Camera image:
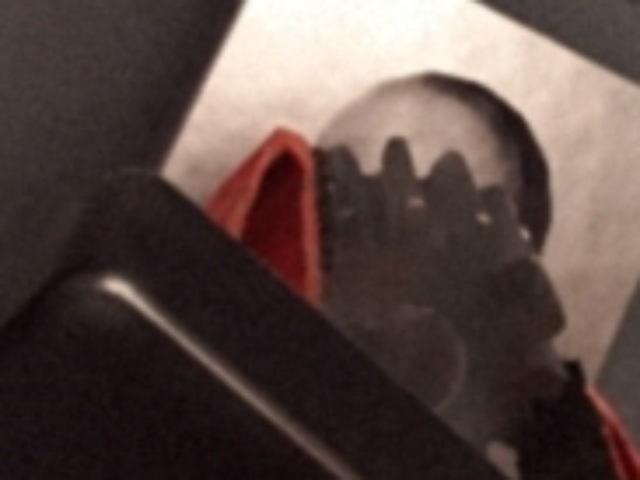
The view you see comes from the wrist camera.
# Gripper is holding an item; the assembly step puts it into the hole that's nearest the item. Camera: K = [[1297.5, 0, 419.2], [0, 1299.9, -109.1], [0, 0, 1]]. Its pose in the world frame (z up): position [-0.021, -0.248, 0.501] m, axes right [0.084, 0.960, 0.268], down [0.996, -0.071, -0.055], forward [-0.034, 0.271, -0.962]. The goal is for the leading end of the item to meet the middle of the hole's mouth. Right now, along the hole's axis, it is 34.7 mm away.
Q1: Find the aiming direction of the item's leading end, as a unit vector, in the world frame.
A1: [-0.17, 0.18, -0.97]
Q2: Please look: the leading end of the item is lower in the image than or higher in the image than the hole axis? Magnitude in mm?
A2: 3.3 mm lower
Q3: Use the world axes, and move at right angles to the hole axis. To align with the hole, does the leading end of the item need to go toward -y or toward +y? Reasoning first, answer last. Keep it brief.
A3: Move to the right ≈ 15.8 mm, along [0.09, 1.00, 0.00]
Move toward the bottom of the picture ≈ -3.3 mm, along [1.00, -0.09, 0.00]
y: 15.8 × 1.0 + -3.3 × -0.09 = 16.1 mm
Final answer: +y
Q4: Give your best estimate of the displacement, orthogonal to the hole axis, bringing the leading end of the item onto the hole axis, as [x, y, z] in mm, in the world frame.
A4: [-1.9, 16.1, 0.0]
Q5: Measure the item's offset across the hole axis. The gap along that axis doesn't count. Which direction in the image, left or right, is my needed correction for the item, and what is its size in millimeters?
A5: Right, 15.8 mm
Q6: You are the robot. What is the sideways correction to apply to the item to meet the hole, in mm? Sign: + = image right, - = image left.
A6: +15.8 mm
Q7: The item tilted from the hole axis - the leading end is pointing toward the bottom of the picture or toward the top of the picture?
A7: up
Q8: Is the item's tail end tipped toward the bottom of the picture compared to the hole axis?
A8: yes
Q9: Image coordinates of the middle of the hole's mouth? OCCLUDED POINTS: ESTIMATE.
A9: x=426, y=206
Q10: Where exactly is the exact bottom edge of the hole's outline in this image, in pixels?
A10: x=426, y=344
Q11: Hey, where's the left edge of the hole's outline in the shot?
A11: x=293, y=213
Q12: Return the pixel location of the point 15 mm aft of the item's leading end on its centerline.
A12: x=395, y=327
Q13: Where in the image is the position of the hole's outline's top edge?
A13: x=426, y=71
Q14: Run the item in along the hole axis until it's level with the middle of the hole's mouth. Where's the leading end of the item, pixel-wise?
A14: x=336, y=231
